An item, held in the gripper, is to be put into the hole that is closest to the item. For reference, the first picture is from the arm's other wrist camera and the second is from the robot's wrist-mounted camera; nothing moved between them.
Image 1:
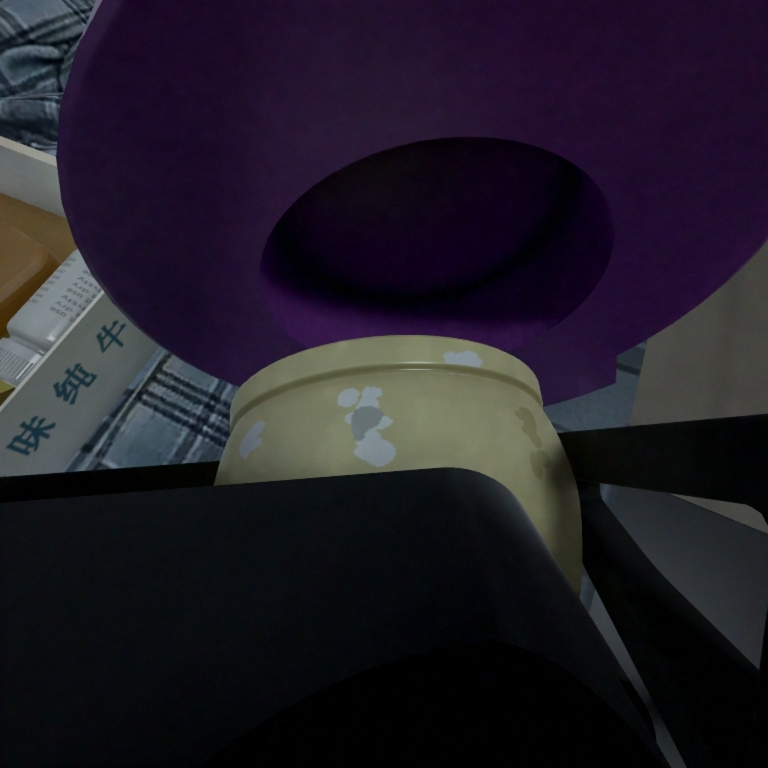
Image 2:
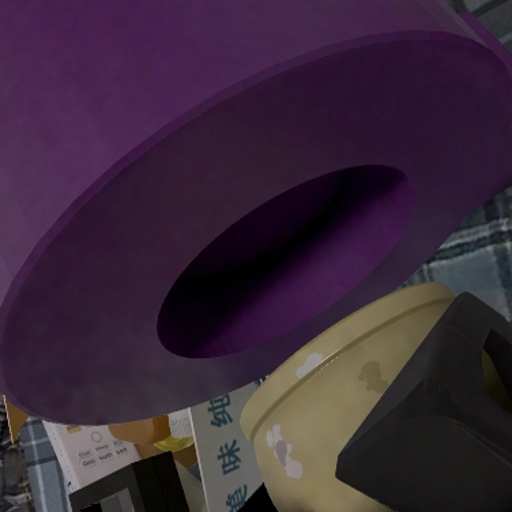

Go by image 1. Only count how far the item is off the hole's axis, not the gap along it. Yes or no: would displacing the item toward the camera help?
Yes

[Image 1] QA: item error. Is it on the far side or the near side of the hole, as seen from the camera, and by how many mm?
Far side, 13.9 mm
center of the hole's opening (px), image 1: (432, 293)
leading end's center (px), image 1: (385, 411)
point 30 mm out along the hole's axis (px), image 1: (449, 411)
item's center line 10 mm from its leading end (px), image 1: (389, 451)
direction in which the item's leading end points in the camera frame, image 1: [-0.07, -0.90, 0.44]
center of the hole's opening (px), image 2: (296, 272)
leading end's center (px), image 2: (347, 357)
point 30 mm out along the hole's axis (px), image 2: (357, 362)
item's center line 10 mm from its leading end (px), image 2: (366, 385)
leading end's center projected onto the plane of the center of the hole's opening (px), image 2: (307, 296)
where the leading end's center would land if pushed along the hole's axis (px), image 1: (379, 331)

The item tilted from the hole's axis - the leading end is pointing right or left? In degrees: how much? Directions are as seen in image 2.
0.2° left
